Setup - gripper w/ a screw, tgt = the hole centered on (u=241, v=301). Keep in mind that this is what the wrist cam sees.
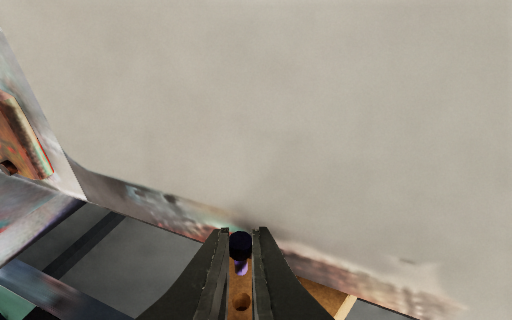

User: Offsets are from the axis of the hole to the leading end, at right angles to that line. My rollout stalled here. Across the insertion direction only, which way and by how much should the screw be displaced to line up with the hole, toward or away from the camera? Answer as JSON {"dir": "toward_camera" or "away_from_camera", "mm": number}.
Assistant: {"dir": "toward_camera", "mm": 8.2}
